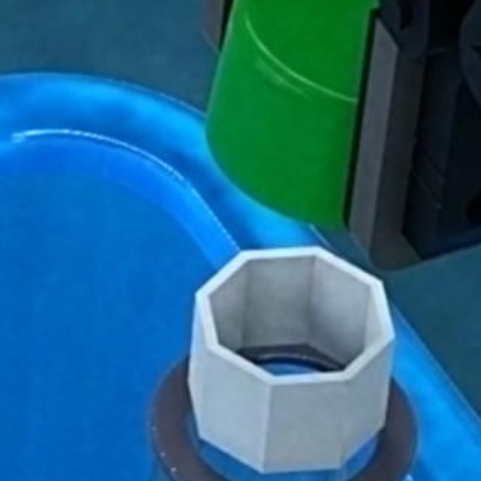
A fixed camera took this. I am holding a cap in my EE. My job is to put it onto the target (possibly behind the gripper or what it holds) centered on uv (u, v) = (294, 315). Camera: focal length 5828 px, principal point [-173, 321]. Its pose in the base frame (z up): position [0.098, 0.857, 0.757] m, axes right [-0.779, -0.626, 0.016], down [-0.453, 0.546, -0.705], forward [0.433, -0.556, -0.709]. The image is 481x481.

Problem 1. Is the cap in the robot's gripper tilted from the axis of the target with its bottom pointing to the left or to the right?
Left

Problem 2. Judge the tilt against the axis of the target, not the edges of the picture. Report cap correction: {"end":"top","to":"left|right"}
{"end":"top","to":"left"}

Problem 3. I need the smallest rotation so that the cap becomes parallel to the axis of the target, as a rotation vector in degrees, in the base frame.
[-7, 3, 0]

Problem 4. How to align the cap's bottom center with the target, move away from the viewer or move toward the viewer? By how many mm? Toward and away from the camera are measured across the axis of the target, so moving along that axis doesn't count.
Away, 5.2 mm

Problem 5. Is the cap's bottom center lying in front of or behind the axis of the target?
In front

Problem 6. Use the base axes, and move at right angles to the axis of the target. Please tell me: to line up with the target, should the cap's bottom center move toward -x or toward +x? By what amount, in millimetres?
+x, 4.6 mm

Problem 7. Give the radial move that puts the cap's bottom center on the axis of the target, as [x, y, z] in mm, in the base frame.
[4.6, -3.2, 0.0]

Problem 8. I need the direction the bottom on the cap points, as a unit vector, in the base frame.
[0.06, 0.12, -0.99]

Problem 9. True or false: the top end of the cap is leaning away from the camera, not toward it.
True

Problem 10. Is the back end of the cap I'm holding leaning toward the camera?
No.

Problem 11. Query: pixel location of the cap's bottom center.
[330, 146]

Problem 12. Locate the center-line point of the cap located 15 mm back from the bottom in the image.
[355, 49]

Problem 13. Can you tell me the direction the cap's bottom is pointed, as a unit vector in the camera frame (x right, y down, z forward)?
[-0.14, 0.74, 0.66]

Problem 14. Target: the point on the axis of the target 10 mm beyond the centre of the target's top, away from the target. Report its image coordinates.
[300, 257]

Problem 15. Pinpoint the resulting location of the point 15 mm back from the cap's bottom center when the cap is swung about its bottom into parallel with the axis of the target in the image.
[340, 53]

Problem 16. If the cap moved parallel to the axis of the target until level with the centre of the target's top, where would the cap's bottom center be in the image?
[309, 346]

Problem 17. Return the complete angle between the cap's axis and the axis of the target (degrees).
8°
